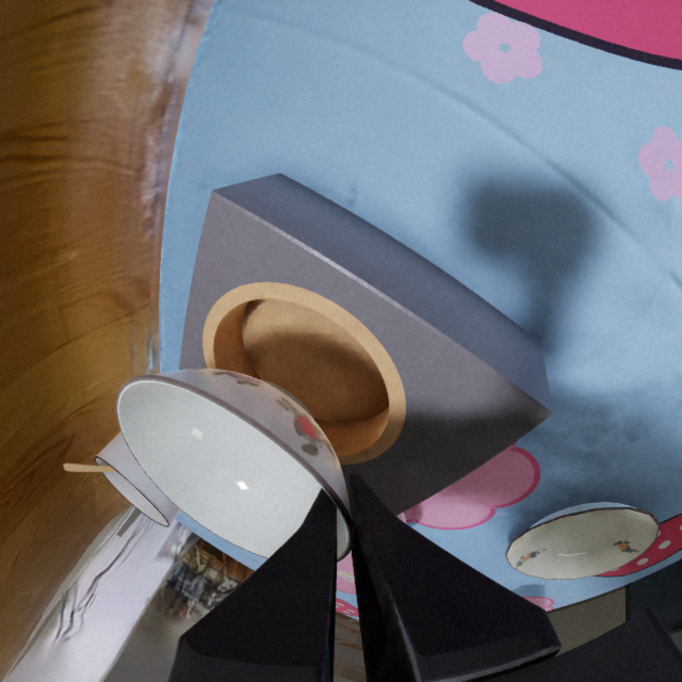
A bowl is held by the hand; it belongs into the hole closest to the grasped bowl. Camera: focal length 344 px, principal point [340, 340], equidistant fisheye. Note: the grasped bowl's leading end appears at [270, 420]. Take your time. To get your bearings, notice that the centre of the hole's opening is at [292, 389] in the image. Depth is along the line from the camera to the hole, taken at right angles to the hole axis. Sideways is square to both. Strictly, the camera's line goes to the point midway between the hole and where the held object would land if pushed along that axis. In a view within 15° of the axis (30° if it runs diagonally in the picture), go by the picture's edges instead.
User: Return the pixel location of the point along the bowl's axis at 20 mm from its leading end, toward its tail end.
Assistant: [244, 457]
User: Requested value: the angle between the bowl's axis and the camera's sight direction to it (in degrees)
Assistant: 53
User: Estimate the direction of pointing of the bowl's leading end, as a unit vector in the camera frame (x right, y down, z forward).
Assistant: [0.32, -0.48, 0.81]
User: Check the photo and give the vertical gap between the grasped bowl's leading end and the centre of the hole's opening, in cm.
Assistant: 1.37
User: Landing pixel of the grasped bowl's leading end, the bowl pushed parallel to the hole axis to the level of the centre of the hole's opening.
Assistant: [287, 398]
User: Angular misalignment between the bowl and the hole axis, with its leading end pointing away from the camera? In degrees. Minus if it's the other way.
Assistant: 3
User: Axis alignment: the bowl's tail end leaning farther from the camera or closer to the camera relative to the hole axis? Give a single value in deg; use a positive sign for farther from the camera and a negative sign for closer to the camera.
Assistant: -3
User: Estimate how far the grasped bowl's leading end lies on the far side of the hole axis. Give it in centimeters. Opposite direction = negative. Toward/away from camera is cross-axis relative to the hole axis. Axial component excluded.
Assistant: 0.71
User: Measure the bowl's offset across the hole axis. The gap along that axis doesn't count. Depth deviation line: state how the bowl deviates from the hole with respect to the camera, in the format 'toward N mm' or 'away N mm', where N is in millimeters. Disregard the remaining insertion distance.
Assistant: away 7.1 mm
